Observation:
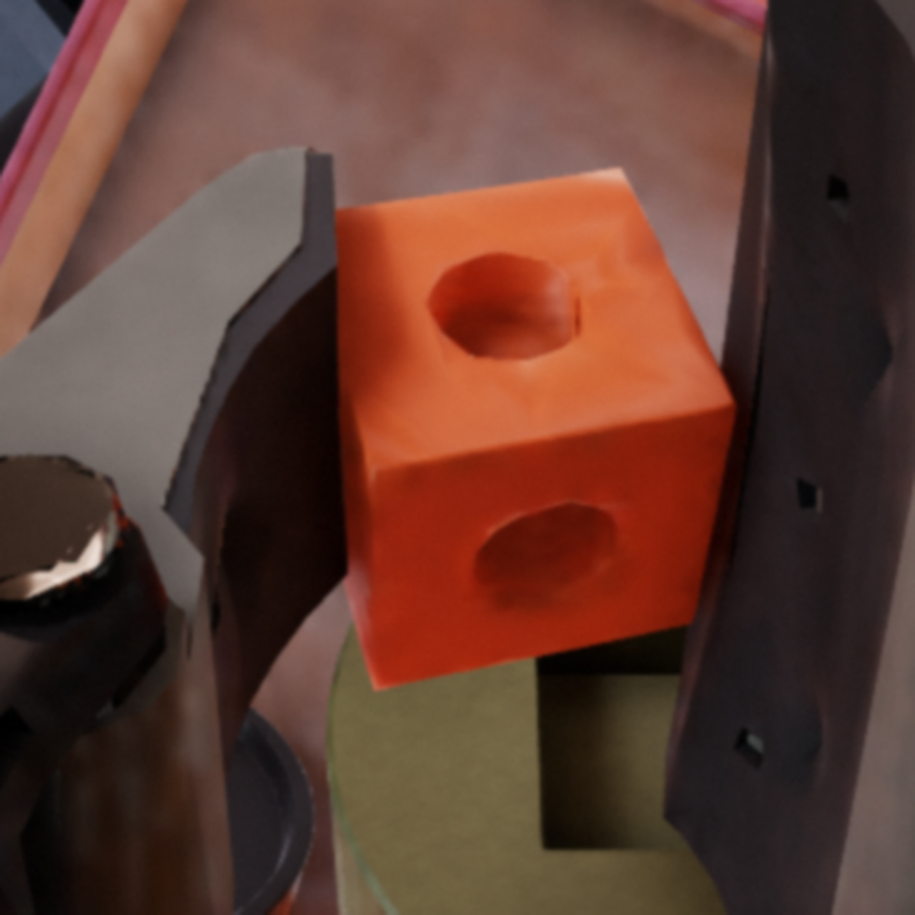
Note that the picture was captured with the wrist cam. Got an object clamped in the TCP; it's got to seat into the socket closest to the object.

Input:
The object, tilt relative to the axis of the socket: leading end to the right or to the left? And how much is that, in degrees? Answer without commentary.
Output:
1° left

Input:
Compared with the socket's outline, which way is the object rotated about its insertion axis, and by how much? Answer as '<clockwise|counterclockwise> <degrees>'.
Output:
counterclockwise 15

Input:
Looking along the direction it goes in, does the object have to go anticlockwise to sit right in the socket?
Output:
No

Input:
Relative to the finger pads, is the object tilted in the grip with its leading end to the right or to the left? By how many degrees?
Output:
2° left

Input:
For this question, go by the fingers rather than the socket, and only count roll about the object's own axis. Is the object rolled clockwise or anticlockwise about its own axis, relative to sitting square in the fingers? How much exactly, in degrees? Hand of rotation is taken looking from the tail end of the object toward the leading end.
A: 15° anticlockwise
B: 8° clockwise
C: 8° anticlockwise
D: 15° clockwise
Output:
A

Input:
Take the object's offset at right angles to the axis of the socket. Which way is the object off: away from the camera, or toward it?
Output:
toward

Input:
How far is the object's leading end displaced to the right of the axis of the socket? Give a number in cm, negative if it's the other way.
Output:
-1.46

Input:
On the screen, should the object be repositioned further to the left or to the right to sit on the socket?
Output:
It should be repositioned further to the right.
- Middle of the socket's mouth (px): (684, 715)
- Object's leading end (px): (493, 530)
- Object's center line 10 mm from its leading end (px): (500, 423)
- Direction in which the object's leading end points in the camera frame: [-0.06, 0.71, 0.70]
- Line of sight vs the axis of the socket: 33°
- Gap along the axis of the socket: 3.57 cm
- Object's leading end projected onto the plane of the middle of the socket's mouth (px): (483, 824)
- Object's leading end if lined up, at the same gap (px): (734, 416)
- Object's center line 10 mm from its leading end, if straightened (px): (496, 424)
